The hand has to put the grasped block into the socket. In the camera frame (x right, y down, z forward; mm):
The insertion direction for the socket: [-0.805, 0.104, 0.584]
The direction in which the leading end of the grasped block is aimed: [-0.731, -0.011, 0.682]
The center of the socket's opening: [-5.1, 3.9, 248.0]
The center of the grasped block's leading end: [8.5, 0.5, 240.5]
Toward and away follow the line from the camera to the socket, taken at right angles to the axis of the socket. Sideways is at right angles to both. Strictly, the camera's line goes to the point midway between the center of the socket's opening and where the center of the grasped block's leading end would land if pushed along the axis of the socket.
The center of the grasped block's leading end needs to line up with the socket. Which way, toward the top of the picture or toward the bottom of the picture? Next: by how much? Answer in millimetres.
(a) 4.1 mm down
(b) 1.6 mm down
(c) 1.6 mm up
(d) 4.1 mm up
b
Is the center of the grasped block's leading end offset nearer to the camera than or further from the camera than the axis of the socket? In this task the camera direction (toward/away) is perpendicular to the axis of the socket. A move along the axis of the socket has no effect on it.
Further
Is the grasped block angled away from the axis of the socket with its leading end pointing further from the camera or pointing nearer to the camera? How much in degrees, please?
Further, 8°
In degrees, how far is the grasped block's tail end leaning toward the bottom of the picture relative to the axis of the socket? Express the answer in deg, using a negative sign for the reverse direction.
6
